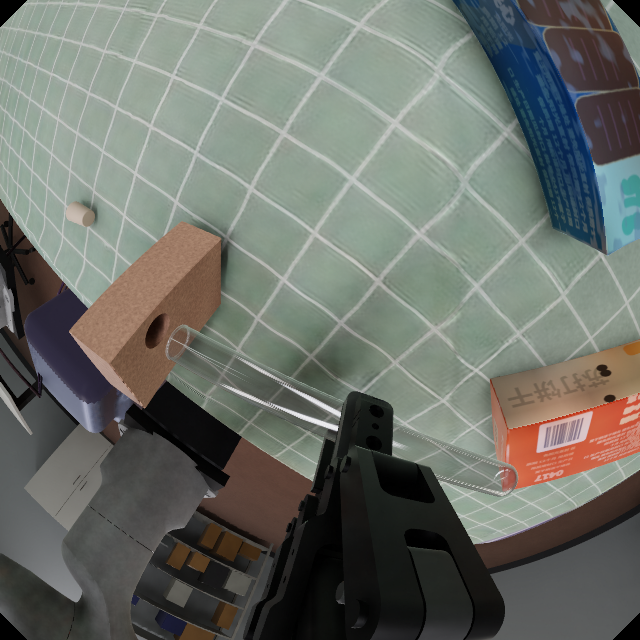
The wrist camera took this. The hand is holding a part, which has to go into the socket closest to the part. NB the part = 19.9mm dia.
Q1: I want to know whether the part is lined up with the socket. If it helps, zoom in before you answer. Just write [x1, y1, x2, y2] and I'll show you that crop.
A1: [70, 250, 290, 470]
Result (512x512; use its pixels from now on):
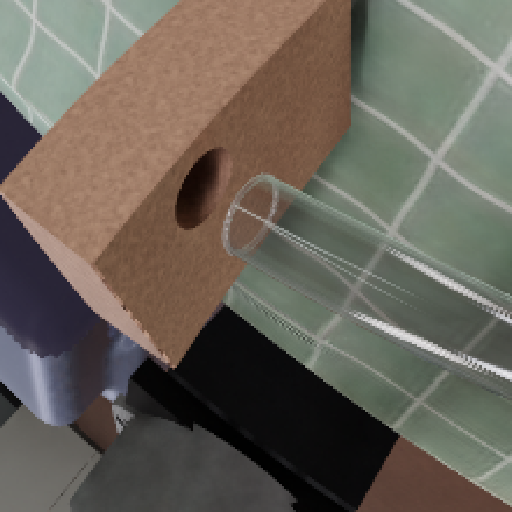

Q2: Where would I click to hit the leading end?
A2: [249, 213]

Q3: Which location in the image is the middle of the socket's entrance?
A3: [204, 188]

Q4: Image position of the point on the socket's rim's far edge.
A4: [221, 199]

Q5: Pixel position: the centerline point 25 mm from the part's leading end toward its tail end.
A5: [342, 264]

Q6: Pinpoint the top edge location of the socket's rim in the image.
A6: [226, 149]

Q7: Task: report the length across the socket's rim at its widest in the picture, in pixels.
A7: 91

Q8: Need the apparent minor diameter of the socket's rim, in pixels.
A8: 42

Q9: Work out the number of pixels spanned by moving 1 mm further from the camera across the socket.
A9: 2.0

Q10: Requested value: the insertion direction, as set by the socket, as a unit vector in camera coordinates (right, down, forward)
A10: [-0.90, -0.44, 0.02]

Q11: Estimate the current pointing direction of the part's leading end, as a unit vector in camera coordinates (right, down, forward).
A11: [-0.91, -0.40, 0.08]

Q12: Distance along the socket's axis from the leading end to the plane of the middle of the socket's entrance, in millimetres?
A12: 12.2 mm

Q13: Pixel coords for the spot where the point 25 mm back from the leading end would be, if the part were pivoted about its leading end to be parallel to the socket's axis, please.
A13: [343, 267]

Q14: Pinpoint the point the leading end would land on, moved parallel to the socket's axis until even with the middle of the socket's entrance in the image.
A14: [207, 188]

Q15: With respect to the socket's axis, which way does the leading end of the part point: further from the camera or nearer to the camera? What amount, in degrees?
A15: 3.8° further

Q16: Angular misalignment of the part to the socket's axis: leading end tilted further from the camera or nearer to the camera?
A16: Further

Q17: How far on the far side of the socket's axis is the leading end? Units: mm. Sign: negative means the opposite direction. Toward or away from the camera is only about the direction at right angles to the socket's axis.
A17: 1.5

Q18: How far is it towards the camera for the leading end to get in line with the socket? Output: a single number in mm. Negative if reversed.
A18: 1.5

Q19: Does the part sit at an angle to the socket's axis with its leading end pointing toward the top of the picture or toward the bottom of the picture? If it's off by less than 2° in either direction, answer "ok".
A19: ok

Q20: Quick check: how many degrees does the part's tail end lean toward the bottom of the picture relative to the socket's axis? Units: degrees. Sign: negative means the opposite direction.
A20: -1.0
